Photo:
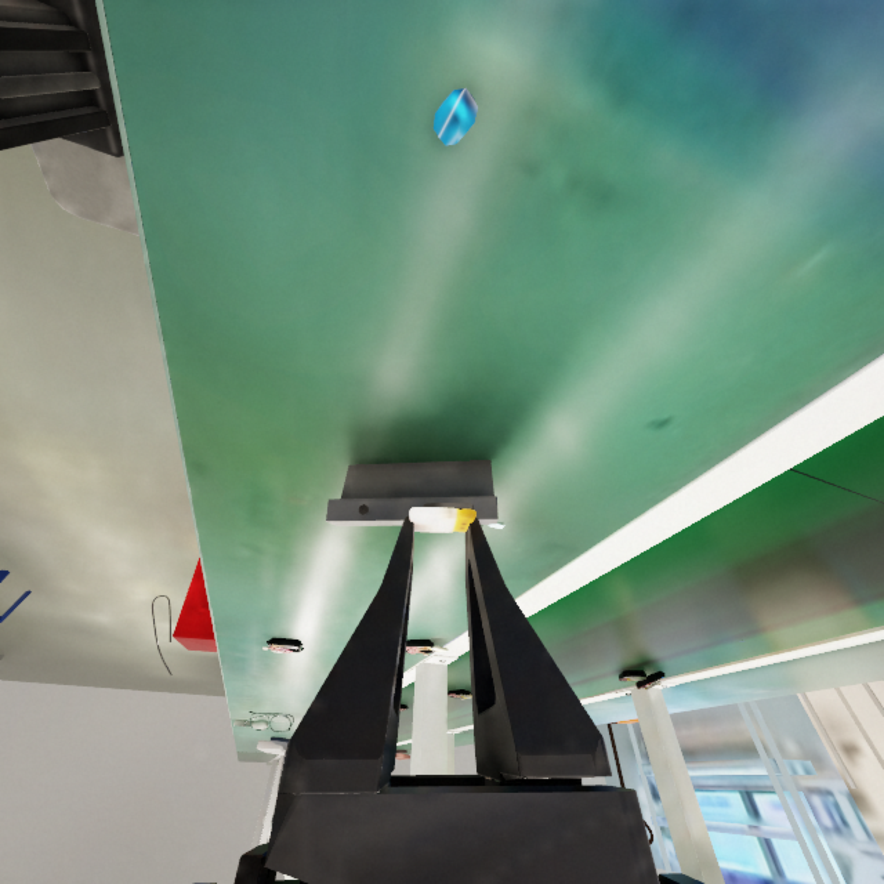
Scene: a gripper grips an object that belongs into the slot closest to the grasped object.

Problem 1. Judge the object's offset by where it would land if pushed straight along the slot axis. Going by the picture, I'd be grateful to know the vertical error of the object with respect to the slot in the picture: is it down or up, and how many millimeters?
Down, 14 mm
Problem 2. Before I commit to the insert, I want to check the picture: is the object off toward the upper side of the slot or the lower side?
It's off toward the lower side in the picture.
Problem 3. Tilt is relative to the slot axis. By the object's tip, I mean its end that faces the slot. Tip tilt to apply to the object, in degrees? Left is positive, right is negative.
-8°
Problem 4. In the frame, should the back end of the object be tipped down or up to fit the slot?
down
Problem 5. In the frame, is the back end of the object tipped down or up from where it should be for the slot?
up
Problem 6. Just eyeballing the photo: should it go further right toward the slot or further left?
It should go further right.
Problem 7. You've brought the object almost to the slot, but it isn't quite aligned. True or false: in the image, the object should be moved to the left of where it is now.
False
